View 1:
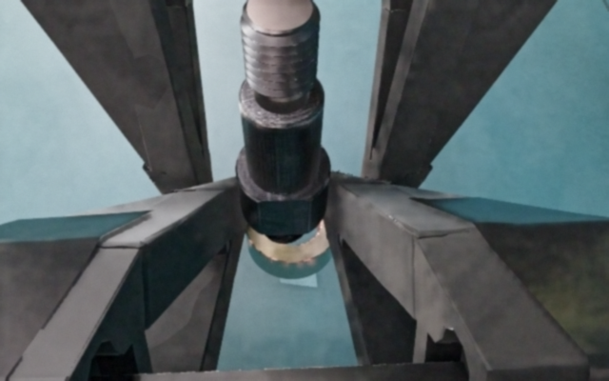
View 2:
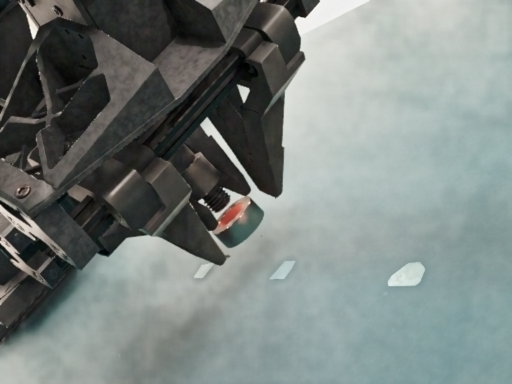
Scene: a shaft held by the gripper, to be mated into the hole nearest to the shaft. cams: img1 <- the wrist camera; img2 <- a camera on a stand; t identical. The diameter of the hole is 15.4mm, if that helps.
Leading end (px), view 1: (283, 225)
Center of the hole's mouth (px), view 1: (292, 219)
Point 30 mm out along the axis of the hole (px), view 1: (294, 148)
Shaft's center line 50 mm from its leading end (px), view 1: (280, 87)
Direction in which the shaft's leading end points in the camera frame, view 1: [-0.02, 0.53, 0.85]
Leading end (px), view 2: (224, 205)
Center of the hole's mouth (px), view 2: (230, 214)
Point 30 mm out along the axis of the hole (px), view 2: (187, 171)
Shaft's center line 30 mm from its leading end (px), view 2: (180, 161)
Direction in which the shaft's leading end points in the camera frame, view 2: [0.68, 0.69, 0.25]
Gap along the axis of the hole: 4.3 mm
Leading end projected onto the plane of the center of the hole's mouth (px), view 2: (230, 211)
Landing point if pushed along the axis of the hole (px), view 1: (283, 233)

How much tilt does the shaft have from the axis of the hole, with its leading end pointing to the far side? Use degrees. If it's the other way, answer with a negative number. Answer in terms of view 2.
-2

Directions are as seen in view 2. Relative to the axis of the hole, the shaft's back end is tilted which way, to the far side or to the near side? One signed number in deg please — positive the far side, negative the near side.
+2

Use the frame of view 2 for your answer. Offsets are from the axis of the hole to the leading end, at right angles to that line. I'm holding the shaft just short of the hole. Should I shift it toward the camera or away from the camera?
I should shift it toward the camera.

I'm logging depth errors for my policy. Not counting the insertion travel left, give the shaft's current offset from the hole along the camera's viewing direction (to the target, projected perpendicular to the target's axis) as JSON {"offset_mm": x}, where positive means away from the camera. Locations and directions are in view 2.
{"offset_mm": 4.7}

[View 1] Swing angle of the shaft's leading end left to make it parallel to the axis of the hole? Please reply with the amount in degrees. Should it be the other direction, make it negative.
+1

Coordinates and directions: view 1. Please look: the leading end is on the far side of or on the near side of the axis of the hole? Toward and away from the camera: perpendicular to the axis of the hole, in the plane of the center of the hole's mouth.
Near side
